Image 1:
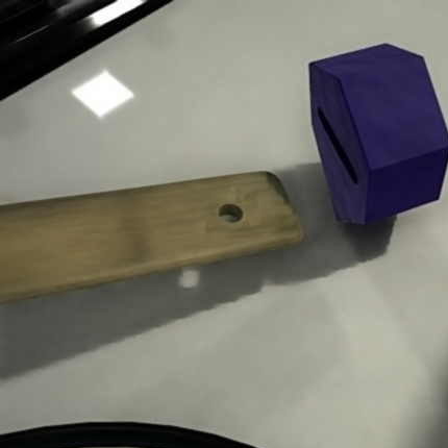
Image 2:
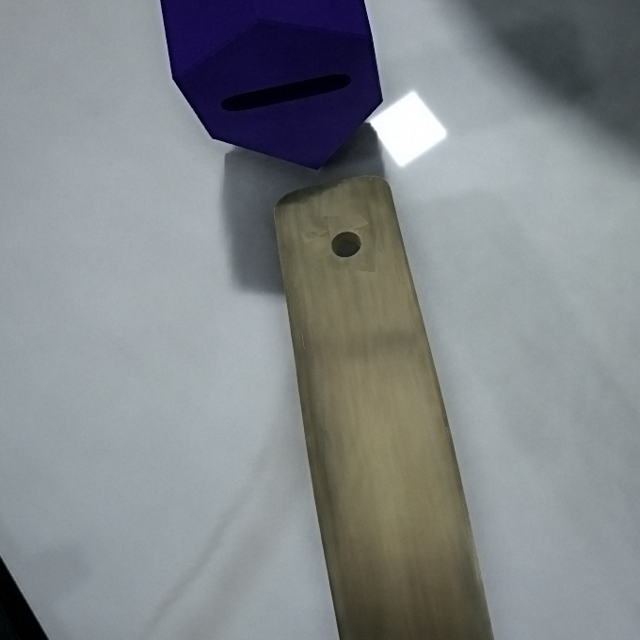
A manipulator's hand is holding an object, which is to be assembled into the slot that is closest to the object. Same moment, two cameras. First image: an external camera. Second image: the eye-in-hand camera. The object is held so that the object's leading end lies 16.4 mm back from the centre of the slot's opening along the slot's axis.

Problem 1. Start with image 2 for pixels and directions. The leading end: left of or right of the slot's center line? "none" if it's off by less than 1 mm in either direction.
right

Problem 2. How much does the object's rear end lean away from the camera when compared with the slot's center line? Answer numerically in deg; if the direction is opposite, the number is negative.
-15

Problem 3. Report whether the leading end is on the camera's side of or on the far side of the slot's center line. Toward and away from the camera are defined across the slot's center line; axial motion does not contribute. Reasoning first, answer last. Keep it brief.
Image 2: leading end at (330, 189), slot at (286, 93)
Image 1: leading end at (288, 205), slot at (337, 145)
Let g be the gap along the axis, d the offset away from image 2's camera, and s the offset to the right in image 2
s ≈ 5.2 mm
In image 2 it looks 21.3 mm out along the axis: 0.83 g + 0.55 d - 0.01 s = 21.3
In image 1 it looks 12.1 mm across the axis (down is positive): 0.56 d + 0.83 s = 12.1
Solving: g = 16.5 mm, d = 13.9 mm
Final answer: far side
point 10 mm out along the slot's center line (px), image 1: (302, 155)
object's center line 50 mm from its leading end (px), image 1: (96, 236)
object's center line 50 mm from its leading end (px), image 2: (368, 387)
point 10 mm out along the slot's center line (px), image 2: (294, 135)
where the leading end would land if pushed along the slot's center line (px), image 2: (316, 124)
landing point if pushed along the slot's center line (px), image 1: (342, 188)

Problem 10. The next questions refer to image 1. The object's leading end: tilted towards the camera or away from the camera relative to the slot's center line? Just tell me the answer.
away

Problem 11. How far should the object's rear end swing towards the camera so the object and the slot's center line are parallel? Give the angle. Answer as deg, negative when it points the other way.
-13

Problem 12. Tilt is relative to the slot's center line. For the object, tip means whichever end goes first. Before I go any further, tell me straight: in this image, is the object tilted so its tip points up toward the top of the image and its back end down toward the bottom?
No

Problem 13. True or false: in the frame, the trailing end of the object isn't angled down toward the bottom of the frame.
True
